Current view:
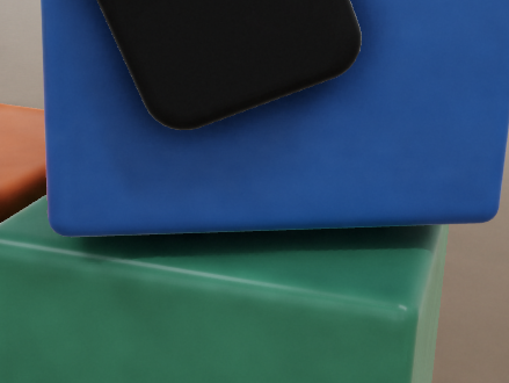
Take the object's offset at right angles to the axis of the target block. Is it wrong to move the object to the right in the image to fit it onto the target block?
Yes

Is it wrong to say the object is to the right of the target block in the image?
No

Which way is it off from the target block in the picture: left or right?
Right

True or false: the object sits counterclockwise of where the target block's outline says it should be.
True.

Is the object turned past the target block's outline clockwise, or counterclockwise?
counterclockwise

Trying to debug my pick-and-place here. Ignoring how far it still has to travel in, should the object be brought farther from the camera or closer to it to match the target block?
Closer

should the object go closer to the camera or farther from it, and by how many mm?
closer to the camera, 3.9 mm

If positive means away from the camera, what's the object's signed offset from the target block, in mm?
+3.9 mm
